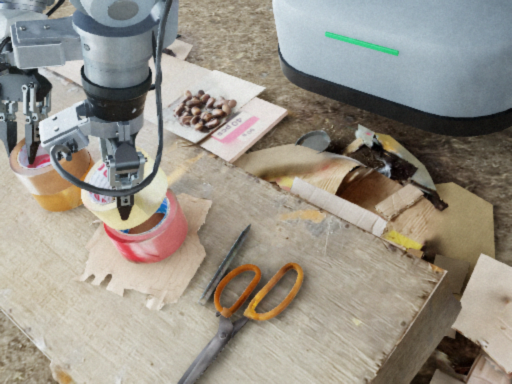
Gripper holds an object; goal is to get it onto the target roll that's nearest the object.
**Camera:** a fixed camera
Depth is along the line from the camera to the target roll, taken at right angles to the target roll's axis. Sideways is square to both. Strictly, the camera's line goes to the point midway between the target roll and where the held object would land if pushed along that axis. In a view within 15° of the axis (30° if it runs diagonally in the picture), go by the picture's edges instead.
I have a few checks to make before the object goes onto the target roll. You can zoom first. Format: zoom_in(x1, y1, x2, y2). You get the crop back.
zoom_in(50, 130, 210, 290)
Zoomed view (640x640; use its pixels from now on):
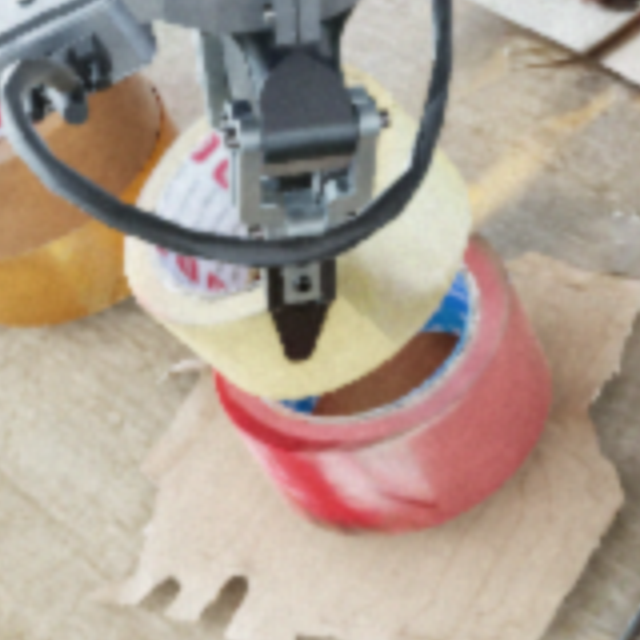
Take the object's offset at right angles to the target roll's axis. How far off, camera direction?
16 mm too far from the camera.
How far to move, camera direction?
16 mm toward the camera.
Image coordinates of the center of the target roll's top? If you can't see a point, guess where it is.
(361, 326)
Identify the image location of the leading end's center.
(338, 266)
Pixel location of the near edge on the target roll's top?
(415, 428)
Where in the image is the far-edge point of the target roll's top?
(311, 233)
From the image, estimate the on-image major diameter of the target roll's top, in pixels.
316
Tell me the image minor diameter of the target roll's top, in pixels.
219
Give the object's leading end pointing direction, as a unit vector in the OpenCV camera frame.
[0.39, 0.54, 0.74]
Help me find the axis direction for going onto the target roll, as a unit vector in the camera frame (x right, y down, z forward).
[0.18, 0.65, 0.74]
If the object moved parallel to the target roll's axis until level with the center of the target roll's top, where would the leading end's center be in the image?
(352, 292)
